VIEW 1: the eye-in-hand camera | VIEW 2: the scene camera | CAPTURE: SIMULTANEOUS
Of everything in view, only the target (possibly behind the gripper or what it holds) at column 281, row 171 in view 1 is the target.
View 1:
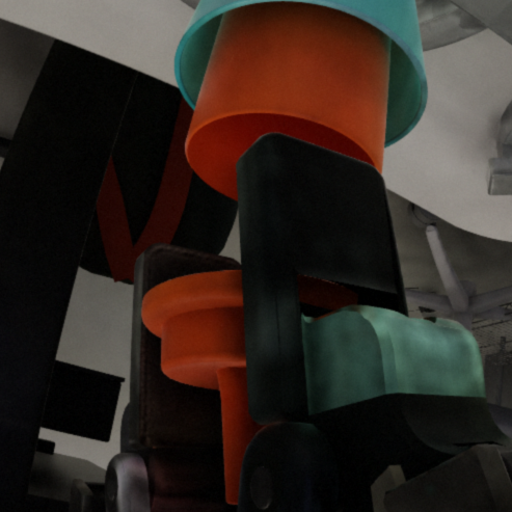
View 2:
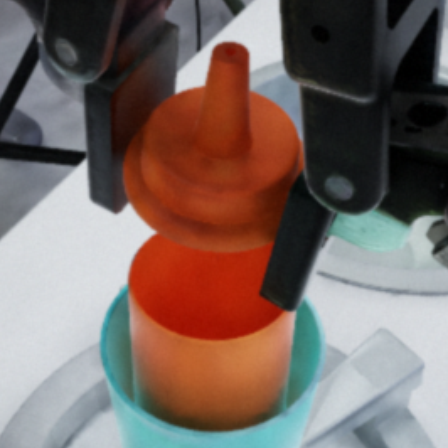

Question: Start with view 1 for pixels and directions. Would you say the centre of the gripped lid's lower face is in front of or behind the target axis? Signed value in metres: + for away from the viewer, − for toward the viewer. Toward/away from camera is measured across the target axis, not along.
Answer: -0.0003
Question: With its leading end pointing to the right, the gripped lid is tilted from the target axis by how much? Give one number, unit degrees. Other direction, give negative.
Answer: -8
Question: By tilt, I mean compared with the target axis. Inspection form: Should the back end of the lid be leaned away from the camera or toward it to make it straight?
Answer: The back end should be leaned 2° away from the camera.
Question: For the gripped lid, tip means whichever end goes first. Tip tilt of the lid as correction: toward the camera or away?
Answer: As correction, the tip should be tilted 2° toward the camera.
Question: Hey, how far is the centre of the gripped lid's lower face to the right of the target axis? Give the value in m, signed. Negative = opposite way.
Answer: -0.0003
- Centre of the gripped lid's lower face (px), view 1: (255, 311)
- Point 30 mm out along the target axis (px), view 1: (252, 336)
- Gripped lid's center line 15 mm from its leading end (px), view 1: (251, 405)
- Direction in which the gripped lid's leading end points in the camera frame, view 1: [0.05, -0.94, 0.33]
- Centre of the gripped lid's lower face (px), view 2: (218, 175)
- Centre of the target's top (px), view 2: (213, 273)
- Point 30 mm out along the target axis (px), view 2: (217, 160)
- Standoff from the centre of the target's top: 0.0260 m
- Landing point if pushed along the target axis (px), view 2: (214, 272)
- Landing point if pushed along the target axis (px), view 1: (279, 170)
